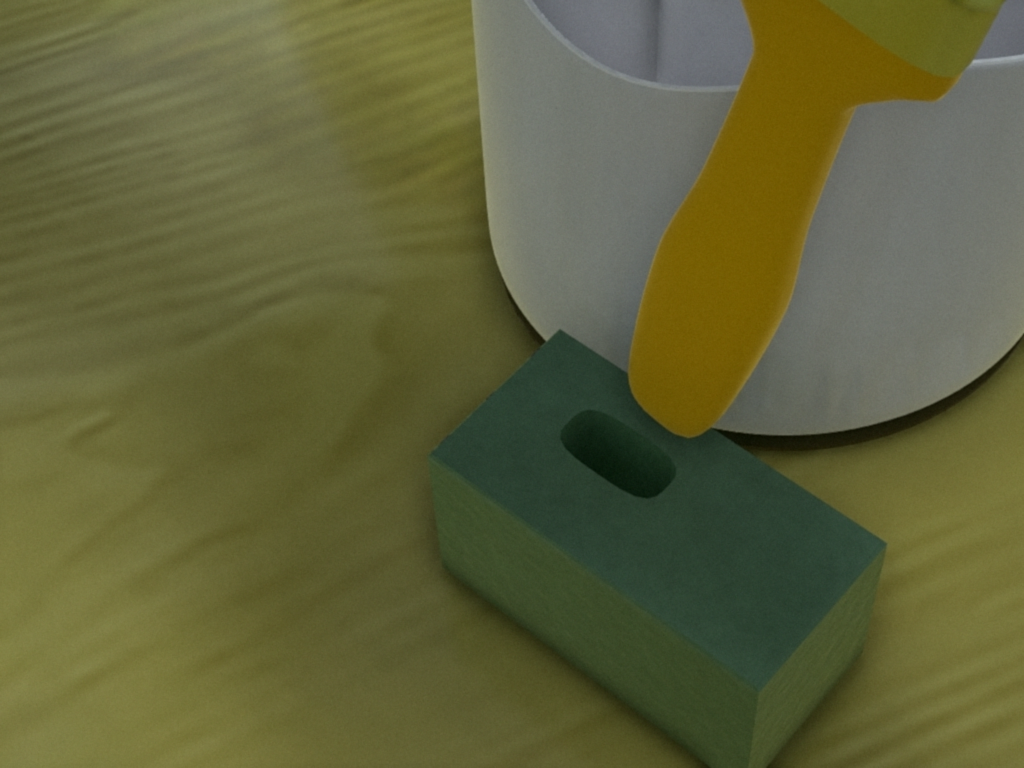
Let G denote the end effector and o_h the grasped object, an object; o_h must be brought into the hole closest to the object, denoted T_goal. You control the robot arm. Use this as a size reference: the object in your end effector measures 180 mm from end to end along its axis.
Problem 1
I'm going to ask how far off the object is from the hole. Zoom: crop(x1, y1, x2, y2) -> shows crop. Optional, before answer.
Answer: crop(370, 140, 860, 630)
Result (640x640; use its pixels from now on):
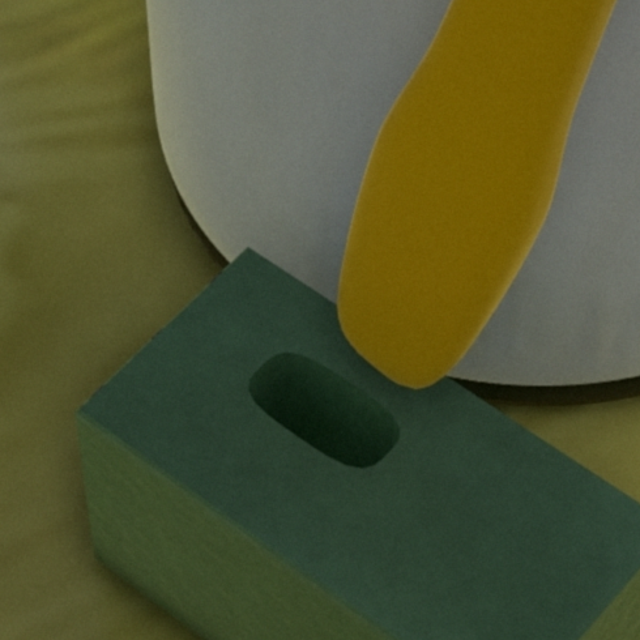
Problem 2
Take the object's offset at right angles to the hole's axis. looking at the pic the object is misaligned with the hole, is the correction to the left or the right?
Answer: to the left
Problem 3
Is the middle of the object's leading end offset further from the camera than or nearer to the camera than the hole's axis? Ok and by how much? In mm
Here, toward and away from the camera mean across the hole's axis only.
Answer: Further, 3.7 mm
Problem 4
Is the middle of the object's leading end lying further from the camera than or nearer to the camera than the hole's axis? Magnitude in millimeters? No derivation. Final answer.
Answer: Further, 3.7 mm
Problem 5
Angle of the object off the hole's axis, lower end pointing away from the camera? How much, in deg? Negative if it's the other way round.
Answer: 7
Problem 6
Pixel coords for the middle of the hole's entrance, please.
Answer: (323, 409)
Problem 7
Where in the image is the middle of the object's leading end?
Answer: (385, 357)
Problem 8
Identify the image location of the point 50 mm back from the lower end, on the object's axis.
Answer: (467, 161)
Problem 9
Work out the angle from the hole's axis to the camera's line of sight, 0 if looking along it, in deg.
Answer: 34°
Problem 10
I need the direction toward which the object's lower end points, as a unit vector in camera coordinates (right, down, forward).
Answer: [-0.12, 0.47, 0.87]
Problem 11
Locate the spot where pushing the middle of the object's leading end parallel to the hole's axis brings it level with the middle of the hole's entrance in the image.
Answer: (384, 388)
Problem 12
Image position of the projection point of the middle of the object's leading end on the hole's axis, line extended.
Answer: (323, 378)
